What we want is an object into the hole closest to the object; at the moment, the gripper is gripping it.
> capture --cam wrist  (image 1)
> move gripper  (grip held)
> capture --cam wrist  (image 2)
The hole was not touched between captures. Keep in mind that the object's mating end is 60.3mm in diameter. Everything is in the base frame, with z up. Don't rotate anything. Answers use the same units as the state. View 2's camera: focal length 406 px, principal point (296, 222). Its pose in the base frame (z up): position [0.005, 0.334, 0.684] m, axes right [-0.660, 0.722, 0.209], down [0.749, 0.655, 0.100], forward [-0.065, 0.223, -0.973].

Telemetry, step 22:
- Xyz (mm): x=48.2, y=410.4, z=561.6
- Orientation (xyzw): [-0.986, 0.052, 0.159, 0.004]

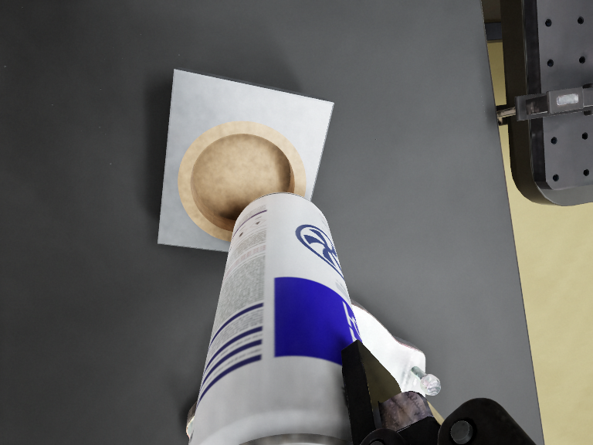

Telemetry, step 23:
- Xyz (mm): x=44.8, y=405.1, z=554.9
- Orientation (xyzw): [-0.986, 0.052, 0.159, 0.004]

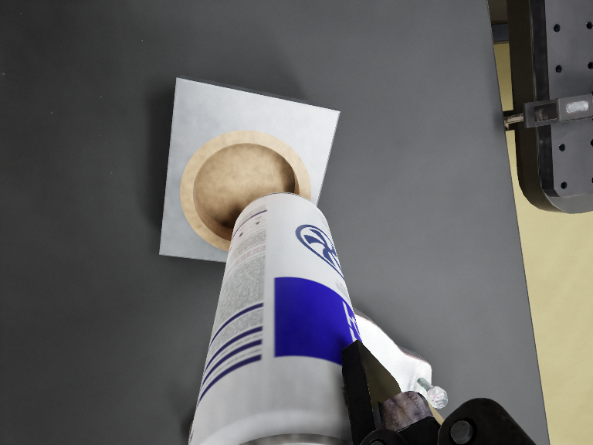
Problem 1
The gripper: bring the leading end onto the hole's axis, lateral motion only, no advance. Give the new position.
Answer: x=41.7, y=372.7, z=561.1

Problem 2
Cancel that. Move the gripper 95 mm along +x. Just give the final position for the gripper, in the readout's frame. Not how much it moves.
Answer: x=139.8, y=405.1, z=554.9

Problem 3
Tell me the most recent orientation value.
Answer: [-0.986, 0.052, 0.159, 0.004]

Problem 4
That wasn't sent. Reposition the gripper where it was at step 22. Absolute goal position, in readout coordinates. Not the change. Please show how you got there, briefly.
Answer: Now at x=44.8, y=405.1, z=554.9
Move by x=3.4, y=5.3, z=6.7
x: 44.8 + 3.4 = 48.2
y: 405.1 + 5.3 = 410.4
z: 554.9 + 6.7 = 561.6
Final answer: x=48.2, y=410.4, z=561.6
